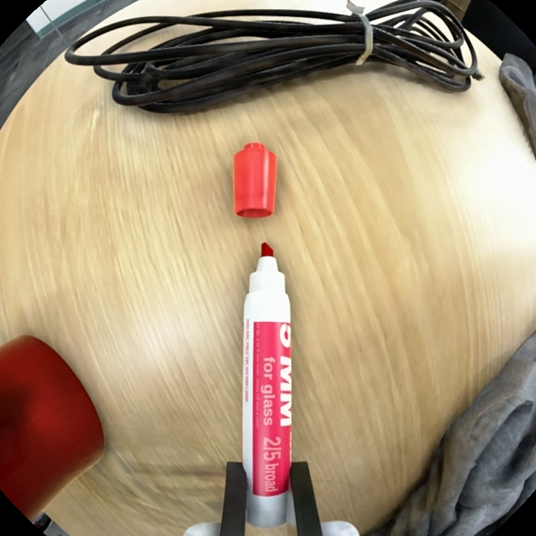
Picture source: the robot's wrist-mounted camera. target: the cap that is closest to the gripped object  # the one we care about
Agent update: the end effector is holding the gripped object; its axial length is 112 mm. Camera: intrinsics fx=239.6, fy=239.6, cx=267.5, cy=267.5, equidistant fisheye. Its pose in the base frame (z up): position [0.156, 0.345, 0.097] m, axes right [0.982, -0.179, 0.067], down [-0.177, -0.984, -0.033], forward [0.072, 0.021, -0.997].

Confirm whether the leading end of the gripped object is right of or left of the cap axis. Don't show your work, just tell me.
right
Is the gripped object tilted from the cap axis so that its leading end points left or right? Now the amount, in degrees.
1° right
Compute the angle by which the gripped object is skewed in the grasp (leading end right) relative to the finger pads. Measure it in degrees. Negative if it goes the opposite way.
-1
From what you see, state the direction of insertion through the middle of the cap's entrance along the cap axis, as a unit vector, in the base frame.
[0.18, 0.98, 0.00]
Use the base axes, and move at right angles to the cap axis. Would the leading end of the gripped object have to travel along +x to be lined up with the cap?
no
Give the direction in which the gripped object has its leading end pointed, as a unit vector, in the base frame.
[0.19, 0.94, -0.29]
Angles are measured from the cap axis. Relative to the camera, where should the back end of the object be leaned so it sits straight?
Away from the camera
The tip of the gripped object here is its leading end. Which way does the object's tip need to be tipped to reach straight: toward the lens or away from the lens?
Toward the lens, by 16°.
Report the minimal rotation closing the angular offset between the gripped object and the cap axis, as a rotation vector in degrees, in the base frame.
[16, -3, 1]
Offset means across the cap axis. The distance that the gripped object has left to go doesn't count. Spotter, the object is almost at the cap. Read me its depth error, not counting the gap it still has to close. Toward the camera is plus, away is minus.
-4.4 mm
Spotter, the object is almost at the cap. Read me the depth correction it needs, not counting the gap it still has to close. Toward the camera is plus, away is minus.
+4.4 mm
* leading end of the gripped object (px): (265, 243)
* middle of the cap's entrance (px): (253, 213)
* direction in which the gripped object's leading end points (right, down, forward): [0.00, -0.95, 0.32]
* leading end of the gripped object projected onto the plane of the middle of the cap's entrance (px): (265, 216)
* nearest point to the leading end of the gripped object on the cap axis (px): (253, 241)
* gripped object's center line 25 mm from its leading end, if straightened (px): (265, 307)
